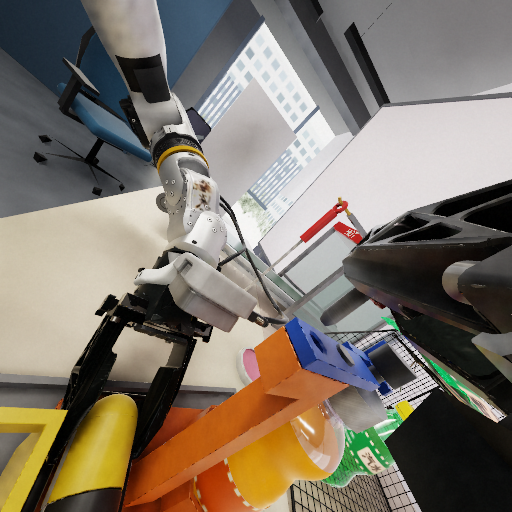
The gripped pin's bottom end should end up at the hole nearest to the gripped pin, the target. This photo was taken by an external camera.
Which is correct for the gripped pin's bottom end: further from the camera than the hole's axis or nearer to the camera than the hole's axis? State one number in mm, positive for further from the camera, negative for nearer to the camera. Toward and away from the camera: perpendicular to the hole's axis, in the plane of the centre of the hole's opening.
6

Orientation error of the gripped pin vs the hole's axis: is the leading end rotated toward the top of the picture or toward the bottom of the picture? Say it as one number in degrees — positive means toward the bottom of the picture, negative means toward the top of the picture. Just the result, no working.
1.1

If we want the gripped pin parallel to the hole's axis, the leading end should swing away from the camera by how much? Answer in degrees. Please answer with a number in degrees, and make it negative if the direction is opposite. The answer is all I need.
0.3

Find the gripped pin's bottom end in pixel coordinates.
(322, 322)

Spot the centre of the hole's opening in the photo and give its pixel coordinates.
(318, 342)

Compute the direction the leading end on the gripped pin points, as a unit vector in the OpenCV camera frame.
[-0.71, 0.67, 0.23]

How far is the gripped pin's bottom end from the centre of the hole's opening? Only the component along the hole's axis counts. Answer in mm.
5 mm

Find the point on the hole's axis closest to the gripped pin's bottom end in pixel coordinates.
(328, 335)

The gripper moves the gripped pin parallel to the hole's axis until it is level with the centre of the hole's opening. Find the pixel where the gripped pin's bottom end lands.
(313, 329)
